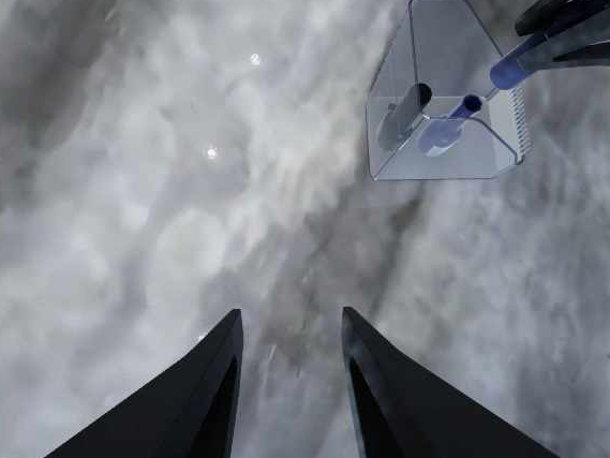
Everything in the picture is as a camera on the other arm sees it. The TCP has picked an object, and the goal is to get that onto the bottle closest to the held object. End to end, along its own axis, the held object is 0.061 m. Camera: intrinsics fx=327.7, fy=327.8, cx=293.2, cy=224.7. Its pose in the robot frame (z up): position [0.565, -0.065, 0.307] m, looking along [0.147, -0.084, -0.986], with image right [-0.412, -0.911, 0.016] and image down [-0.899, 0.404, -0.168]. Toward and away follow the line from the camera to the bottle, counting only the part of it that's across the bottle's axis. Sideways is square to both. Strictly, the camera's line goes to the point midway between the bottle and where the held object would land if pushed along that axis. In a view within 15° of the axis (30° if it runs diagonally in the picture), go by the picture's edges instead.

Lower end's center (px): (503, 75)
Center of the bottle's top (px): (472, 103)
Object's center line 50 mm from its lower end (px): (574, 22)
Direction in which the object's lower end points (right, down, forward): [-0.11, 0.10, 0.99]
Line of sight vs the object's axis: 47°
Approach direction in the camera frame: [-0.02, 0.17, 0.99]
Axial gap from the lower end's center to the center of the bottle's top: 35.0 mm
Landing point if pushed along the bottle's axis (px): (474, 103)
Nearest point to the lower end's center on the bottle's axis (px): (501, 75)
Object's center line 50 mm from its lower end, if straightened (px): (565, 16)
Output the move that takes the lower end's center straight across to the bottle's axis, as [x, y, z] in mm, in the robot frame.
[0.7, 1.7, 0.0]
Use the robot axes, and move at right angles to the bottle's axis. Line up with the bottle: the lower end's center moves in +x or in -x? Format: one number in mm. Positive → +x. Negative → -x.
0.7
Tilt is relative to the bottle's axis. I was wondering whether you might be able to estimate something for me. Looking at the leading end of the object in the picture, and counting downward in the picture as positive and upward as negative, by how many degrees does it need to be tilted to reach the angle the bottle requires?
+6°
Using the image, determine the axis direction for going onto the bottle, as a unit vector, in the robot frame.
[0.00, 0.00, -1.00]
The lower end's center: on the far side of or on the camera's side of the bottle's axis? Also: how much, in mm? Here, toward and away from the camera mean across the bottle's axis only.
Far side, 1.3 mm
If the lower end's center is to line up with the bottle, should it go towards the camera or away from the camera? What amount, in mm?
Towards, 1.3 mm
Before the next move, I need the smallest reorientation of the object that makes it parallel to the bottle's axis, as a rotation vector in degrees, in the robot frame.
[-4, 6, 0]
